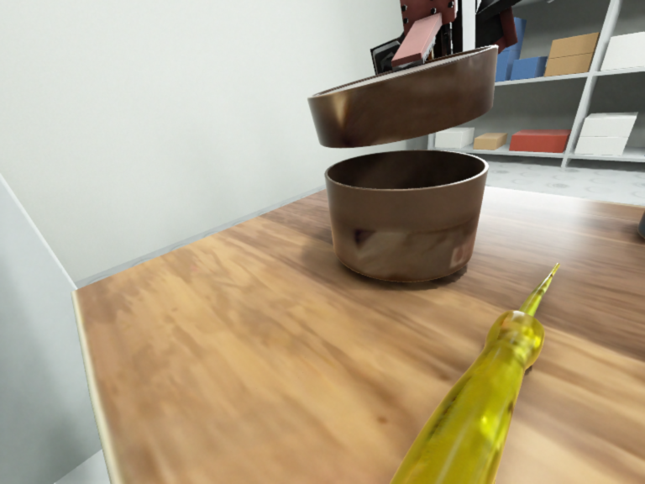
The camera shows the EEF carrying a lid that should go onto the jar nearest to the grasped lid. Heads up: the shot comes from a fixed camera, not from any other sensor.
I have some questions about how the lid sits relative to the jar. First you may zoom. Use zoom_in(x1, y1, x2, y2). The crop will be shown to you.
zoom_in(270, 0, 580, 310)
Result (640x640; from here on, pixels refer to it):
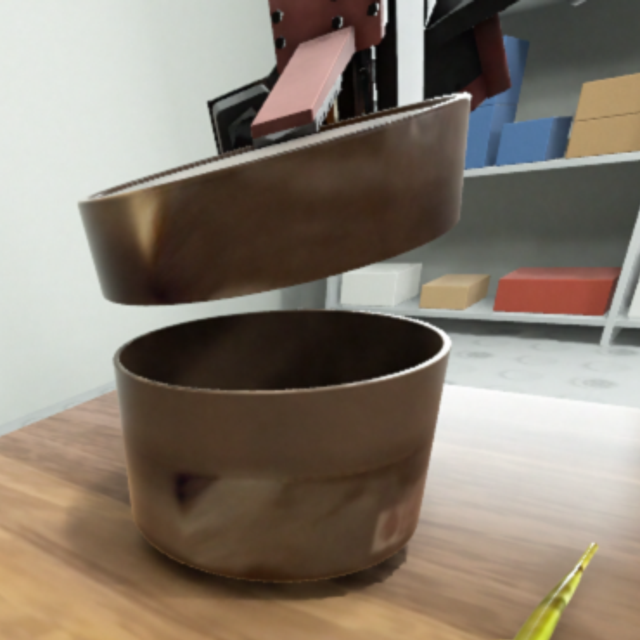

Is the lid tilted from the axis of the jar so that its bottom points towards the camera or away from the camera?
away

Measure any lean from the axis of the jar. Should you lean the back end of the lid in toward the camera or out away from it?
away

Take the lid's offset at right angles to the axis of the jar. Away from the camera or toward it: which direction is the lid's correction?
Toward the camera.

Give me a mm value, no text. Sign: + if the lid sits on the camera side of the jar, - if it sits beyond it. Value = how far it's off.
-3

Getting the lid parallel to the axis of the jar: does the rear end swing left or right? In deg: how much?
7° right

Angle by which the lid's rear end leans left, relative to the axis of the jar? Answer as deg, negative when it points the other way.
7
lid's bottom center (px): [263, 251]
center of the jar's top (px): [269, 341]
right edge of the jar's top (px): [447, 332]
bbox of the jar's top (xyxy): [113, 308, 452, 393]
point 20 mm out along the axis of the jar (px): [271, 272]
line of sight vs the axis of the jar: 76°
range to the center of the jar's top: 18.6 cm
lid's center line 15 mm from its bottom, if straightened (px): [264, 192]
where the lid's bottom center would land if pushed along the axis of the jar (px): [262, 339]
